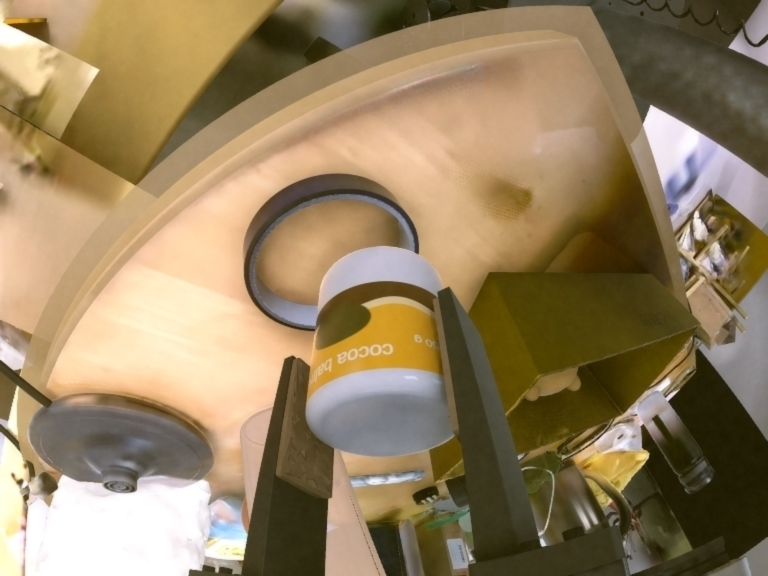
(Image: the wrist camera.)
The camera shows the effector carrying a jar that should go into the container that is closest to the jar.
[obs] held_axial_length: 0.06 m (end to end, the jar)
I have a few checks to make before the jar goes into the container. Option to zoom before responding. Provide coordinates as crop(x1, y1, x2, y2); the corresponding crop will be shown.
crop(130, 110, 540, 520)
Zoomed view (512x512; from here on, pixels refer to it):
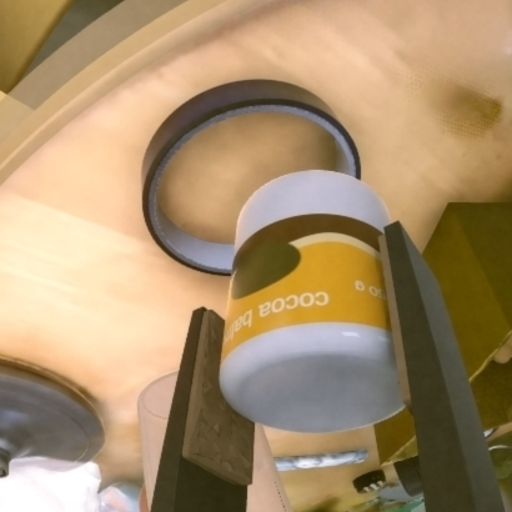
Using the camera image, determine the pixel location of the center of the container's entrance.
(256, 199)
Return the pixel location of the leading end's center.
(314, 230)
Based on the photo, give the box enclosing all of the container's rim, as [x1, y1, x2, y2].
[156, 111, 349, 269]
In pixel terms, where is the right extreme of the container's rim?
(348, 163)
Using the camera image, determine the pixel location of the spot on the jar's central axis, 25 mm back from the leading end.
(317, 289)
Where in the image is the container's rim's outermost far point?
(283, 260)
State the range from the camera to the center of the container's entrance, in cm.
17.2 cm
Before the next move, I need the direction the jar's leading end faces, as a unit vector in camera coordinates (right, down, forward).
[-0.04, -0.68, 0.73]
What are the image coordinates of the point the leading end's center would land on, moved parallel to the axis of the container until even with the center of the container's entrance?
(296, 190)
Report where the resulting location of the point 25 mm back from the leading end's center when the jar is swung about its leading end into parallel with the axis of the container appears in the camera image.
(339, 287)
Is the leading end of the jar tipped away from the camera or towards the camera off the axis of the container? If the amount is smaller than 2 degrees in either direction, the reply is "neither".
Away
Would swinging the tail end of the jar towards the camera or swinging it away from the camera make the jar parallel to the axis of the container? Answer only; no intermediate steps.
Away
